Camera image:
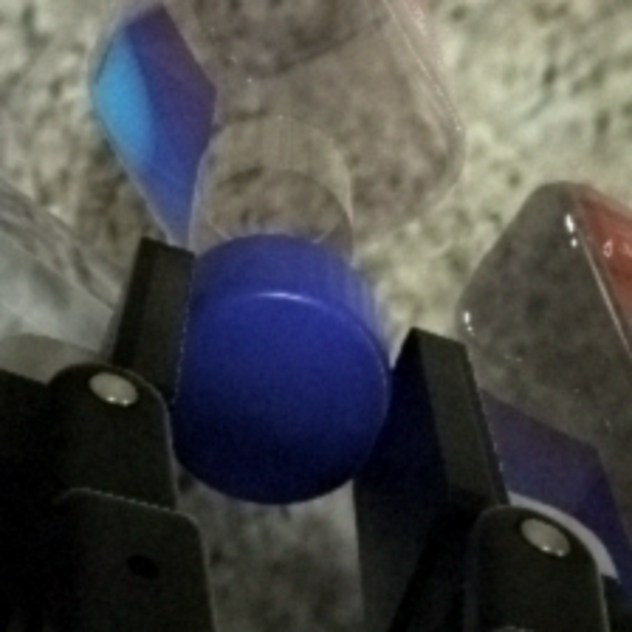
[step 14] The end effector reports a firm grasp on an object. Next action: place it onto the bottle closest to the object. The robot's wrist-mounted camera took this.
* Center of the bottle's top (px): (269,243)
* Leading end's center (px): (270,342)
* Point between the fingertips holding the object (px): (278,359)
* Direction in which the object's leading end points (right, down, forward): [0.09, -0.20, 0.98]
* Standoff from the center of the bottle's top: 29.1 mm
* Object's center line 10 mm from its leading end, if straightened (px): (268,383)
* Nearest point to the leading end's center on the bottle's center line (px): (265,343)
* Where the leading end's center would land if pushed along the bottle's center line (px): (273,241)
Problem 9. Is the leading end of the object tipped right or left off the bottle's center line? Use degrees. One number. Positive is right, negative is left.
-1
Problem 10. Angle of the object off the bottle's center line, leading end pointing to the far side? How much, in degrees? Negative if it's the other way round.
7
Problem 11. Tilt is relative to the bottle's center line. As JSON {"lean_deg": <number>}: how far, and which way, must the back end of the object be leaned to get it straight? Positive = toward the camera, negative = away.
{"lean_deg": -7}
